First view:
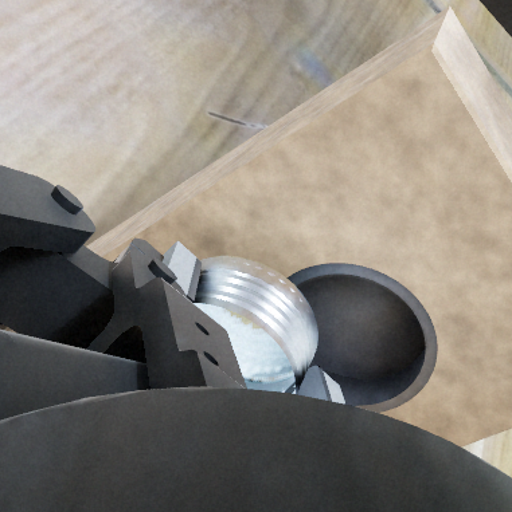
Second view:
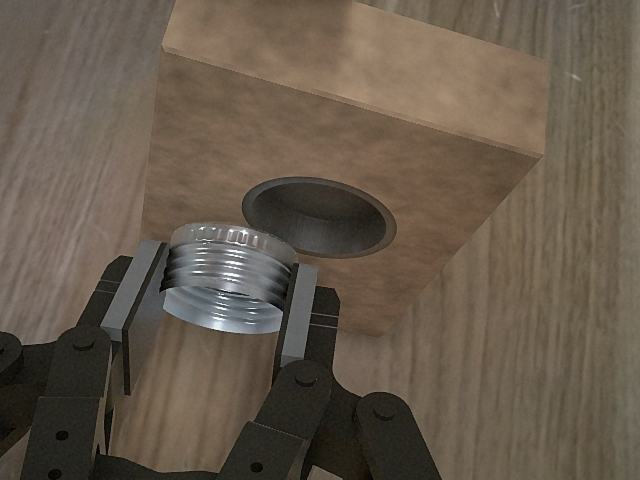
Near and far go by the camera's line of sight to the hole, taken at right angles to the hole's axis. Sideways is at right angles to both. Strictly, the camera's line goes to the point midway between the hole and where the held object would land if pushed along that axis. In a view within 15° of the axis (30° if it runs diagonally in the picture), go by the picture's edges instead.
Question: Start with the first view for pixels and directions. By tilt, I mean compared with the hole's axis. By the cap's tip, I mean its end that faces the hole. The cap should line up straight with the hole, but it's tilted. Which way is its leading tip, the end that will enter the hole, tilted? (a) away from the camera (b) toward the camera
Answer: b
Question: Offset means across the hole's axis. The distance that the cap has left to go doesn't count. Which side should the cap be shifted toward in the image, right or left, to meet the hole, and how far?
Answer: Right, 23 mm
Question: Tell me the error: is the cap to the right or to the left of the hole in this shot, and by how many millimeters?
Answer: To the left, 23 millimeters
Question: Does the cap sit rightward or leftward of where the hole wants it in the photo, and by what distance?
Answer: Leftward, 23 mm
